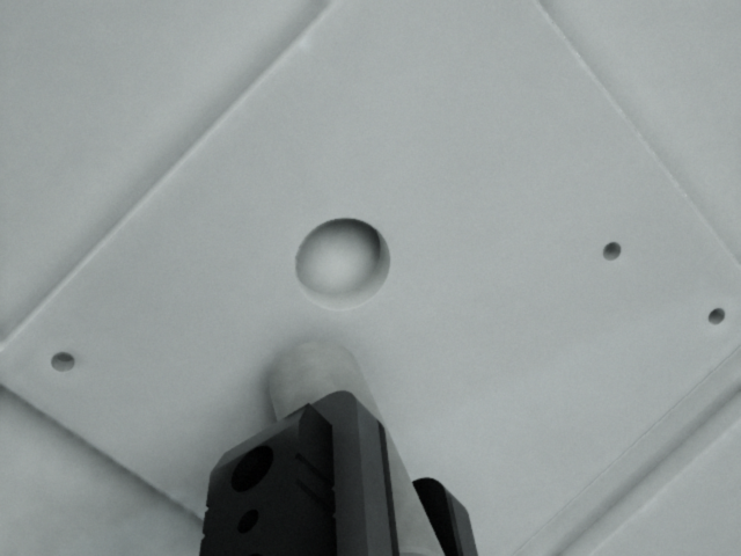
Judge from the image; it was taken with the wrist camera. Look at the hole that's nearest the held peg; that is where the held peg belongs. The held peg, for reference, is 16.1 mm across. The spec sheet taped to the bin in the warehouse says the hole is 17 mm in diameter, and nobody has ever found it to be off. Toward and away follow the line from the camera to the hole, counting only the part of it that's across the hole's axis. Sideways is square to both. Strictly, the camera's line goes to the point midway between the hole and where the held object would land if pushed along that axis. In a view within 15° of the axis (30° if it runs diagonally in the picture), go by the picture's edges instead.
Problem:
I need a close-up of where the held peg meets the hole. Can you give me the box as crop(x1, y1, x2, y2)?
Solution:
crop(60, 150, 440, 530)
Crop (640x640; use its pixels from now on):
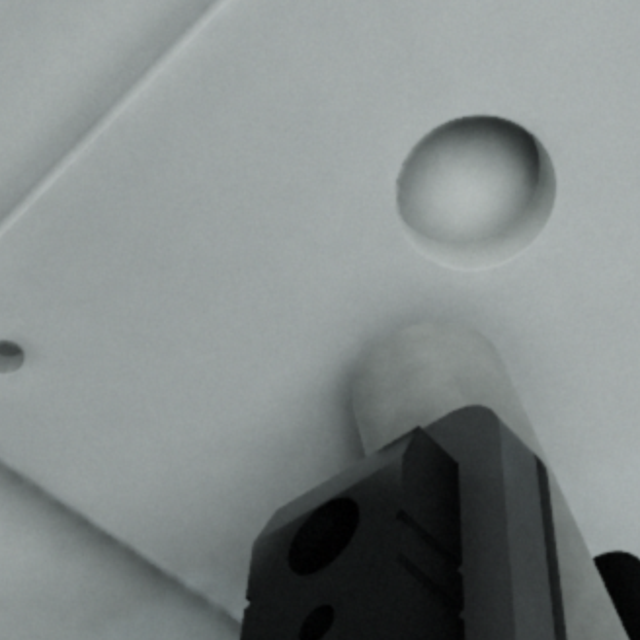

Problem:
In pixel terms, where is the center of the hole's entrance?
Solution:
(476, 194)

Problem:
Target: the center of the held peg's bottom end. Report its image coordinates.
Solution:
(429, 386)

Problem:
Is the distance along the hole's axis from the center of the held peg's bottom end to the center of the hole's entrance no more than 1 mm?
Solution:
no

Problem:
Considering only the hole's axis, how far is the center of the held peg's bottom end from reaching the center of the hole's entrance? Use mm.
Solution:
8.9 mm

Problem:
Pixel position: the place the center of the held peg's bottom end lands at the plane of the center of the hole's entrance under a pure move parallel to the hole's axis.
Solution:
(416, 349)

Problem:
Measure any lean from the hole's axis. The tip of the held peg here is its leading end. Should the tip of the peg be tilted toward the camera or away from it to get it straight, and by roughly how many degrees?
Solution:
Away from the camera, 6°

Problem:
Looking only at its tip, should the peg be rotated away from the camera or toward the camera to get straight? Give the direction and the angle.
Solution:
Away from the camera, 6°

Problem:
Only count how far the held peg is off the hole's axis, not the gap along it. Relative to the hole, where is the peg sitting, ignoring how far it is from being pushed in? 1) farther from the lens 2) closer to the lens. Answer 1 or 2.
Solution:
1

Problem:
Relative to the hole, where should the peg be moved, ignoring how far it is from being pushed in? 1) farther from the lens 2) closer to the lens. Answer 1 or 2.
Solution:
2
